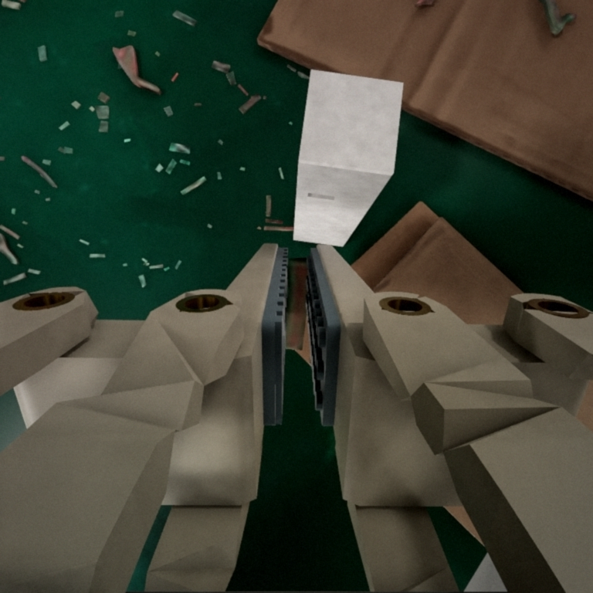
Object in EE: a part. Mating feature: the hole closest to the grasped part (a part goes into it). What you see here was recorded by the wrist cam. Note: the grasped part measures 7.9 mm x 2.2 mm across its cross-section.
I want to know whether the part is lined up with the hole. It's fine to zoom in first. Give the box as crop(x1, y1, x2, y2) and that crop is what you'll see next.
crop(230, 160, 460, 390)
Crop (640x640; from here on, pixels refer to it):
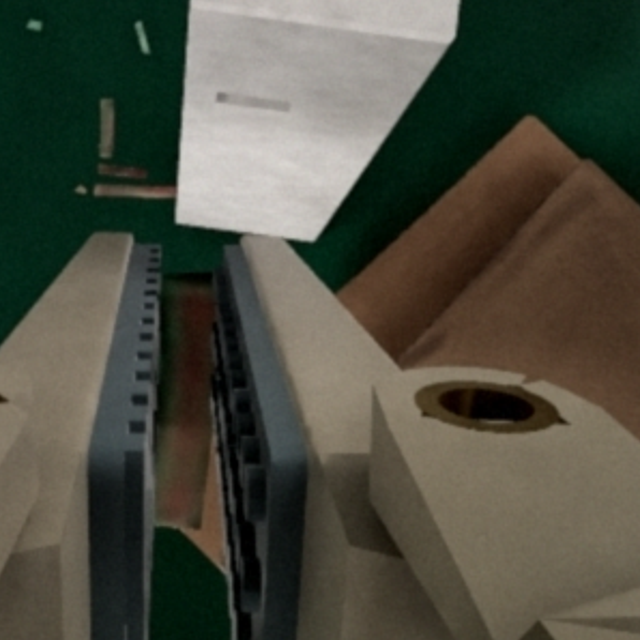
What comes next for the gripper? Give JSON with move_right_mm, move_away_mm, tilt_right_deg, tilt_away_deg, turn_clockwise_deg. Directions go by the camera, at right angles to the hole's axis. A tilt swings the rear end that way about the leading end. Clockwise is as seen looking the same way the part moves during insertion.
{"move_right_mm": 3.8, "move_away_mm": -3.1, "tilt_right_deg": -1, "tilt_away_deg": 0, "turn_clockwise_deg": 3}
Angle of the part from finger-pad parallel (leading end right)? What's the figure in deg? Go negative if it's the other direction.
6
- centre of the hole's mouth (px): (253, 102)
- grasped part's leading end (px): (198, 268)
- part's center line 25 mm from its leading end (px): (173, 485)
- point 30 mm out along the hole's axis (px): (220, 363)
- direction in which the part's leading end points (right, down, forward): [0.11, -0.99, 0.10]
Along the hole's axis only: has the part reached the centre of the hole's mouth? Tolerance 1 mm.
no
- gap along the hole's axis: 19.1 mm
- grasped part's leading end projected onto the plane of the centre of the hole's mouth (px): (219, 109)
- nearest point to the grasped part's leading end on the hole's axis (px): (232, 266)
